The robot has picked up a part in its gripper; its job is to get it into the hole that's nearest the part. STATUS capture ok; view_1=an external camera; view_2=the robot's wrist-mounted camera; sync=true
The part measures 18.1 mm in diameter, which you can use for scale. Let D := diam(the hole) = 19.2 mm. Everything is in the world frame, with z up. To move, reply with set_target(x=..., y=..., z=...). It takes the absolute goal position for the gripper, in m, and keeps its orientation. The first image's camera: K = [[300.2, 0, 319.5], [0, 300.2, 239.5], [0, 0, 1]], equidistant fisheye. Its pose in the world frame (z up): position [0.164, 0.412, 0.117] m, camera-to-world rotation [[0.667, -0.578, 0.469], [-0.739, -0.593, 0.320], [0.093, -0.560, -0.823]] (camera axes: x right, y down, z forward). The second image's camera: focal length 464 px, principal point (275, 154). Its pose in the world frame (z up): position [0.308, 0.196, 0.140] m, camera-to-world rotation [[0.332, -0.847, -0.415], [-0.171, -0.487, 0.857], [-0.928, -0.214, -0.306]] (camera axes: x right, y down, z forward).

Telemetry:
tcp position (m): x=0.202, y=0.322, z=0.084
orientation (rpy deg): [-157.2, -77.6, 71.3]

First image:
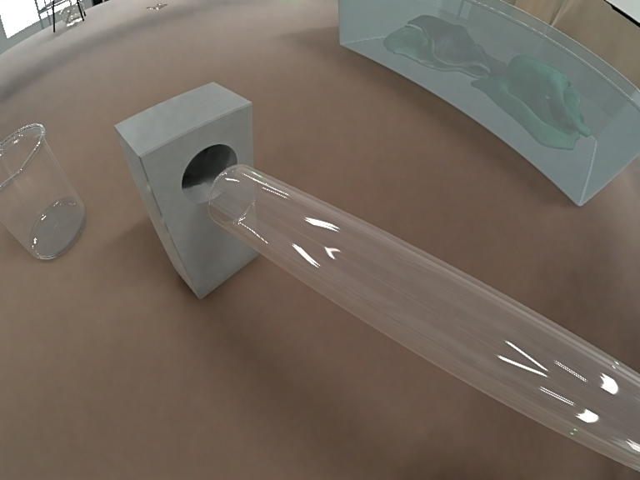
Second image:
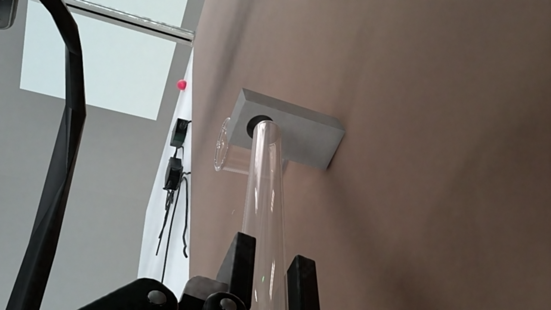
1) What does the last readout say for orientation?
[-157.2, -77.6, 71.3]
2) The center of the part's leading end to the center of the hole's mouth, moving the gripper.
set_target(x=0.201, y=0.331, z=0.087)
